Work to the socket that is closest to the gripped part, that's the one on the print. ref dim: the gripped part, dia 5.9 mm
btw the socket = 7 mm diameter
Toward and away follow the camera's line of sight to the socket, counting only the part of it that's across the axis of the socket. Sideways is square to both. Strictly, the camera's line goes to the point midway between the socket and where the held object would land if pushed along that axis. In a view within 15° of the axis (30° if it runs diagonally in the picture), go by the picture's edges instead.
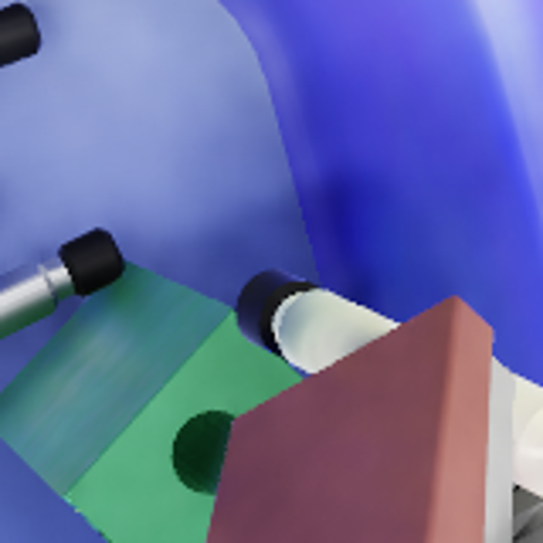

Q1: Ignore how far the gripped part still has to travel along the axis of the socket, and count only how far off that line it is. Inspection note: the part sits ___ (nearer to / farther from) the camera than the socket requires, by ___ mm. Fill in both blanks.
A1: Nearer to, 10.0 mm

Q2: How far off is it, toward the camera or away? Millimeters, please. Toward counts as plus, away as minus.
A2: +10.0 mm

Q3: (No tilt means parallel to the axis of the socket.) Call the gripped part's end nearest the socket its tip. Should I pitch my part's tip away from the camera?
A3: Yes.

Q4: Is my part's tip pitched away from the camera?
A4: No.

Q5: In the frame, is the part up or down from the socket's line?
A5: It's up from the line in the frame.

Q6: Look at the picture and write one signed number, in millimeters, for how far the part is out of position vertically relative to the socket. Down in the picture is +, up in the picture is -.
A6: -12.0 mm
